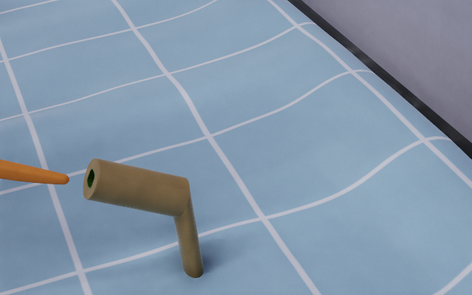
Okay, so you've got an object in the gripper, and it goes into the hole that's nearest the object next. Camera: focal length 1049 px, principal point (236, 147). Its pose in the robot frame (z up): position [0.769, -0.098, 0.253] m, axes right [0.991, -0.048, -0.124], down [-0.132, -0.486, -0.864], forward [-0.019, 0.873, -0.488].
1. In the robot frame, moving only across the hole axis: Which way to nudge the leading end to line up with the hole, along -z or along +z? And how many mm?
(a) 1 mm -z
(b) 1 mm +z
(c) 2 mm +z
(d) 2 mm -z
c

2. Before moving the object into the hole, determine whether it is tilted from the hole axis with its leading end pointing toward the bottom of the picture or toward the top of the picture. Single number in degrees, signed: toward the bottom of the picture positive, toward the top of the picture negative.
-2

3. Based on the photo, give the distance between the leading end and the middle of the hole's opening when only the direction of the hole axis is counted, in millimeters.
8

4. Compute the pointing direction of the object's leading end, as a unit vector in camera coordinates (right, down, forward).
[0.95, 0.18, 0.25]

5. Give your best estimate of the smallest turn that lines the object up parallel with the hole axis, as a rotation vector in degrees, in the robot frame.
[3, 7, 9]

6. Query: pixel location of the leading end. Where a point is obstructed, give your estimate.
(69, 180)

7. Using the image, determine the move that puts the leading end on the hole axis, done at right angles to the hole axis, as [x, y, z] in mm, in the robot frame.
[1.3, 0.2, 2.2]

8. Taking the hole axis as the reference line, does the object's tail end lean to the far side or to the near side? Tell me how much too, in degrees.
12 degrees to the far side

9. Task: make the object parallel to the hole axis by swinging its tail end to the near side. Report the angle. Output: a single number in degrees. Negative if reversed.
+12

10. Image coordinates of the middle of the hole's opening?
(90, 178)

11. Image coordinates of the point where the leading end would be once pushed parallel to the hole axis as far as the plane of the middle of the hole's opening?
(88, 184)

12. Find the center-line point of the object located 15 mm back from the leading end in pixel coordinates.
(29, 173)

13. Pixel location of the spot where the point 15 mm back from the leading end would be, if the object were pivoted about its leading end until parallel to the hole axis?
(31, 172)
